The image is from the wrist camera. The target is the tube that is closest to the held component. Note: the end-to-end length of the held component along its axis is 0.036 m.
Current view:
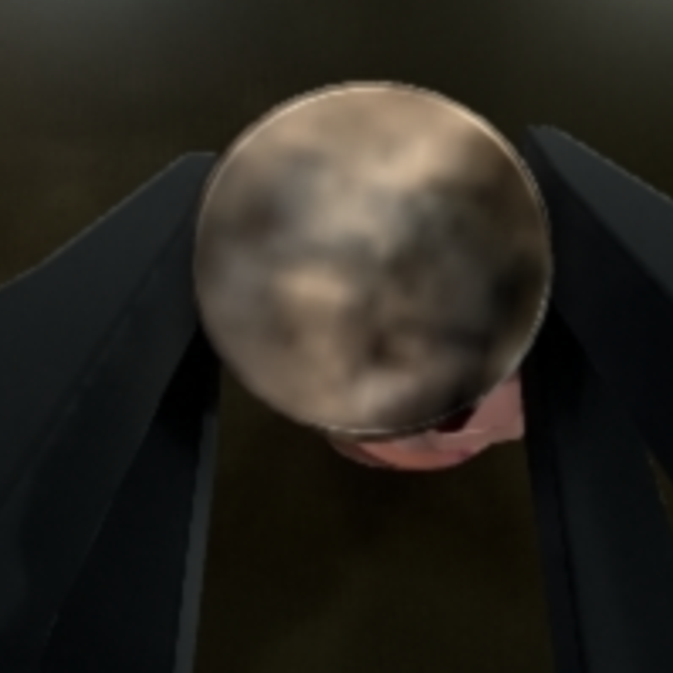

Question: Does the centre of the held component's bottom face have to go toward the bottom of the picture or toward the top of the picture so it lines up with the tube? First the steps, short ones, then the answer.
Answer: Leading end at (369,312), tube at (465,351)
Gap along the axis ≈ 3.9 mm
Pushed straight on, it lands at (365,316)
Its miss has a component of 34.2 px toward the top of the picture
Scale that way ≈ 9.74 px/mm
Offset = 34.2 / 9.74 = 3.5 mm
=> down
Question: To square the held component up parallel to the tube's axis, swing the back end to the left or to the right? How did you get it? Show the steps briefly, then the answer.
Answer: Leading end at (369,312)
30 mm back along its center line: (370,266)
If it were straight, that would be at (406,268)
The difference has a component of 35.2 px to the left
At about 13.37 px/mm, that's 35.2 / 13.37 = 2.6 mm
Its back end leans asin(2.6 / 30) = 5° that way, so its leading end points to the right
=> right
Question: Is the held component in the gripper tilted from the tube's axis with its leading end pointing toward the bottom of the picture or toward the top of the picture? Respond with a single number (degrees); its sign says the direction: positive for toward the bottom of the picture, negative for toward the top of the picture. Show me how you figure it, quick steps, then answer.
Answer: Leading end at (369,312)
30 mm back along its center line: (370,266)
If it were straight, that would be at (406,268)
The difference has a component of 1.5 px toward the top of the picture
At about 13.13 px/mm, that's 1.5 / 13.13 = 0.1 mm
Its back end leans asin(0.1 / 30) = 0° that way
=> 0
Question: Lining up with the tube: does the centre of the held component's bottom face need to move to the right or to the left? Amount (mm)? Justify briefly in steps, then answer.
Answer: Leading end at (369,312), tube at (465,351)
Gap along the axis ≈ 3.9 mm
Pushed straight on, it lands at (365,316)
Its miss has a component of 99.6 px to the left
Scale that way ≈ 9.88 px/mm
Offset = 99.6 / 9.88 = 10.1 mm
=> right, 10.1 mm
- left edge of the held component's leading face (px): (236,310)
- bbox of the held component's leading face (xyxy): [236, 184, 501, 443]
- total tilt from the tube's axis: 5°
